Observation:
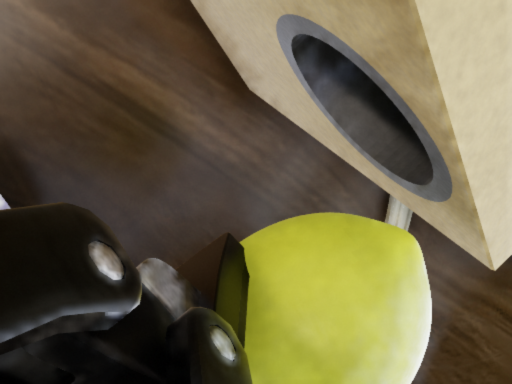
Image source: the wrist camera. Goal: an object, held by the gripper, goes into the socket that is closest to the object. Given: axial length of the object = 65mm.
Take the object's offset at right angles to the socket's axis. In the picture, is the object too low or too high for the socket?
It's too low in the picture.

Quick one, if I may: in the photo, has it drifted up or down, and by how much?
Down, 28.8 mm
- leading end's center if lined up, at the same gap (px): (312, 155)
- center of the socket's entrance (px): (358, 112)

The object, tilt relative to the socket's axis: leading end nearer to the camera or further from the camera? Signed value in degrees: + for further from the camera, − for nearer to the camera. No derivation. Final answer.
-11

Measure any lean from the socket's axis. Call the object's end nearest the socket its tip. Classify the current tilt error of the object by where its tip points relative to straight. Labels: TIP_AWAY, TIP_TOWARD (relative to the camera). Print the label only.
TIP_TOWARD
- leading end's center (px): (414, 237)
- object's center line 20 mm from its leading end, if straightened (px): (343, 304)

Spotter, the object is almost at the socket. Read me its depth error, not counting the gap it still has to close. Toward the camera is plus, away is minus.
+19.9 mm
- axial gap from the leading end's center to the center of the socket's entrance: 15.8 mm
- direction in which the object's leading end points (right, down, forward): [0.74, -0.66, -0.13]
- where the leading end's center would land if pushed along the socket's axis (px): (469, 185)
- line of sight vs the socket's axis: 74 degrees
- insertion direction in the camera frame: [0.73, -0.68, 0.06]
